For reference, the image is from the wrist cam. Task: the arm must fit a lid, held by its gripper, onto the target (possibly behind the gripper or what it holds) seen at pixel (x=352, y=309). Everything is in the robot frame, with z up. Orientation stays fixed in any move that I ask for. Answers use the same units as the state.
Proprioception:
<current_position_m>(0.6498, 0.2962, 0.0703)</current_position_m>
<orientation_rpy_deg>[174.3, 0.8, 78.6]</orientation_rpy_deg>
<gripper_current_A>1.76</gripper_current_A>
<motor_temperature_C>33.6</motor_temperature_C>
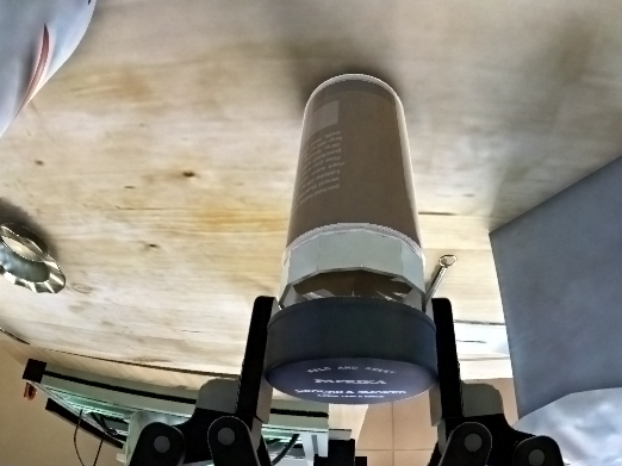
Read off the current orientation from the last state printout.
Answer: [174.3, 0.8, 78.6]
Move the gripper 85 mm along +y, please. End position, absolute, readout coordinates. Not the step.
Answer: (0.6498, 0.3812, 0.0703)
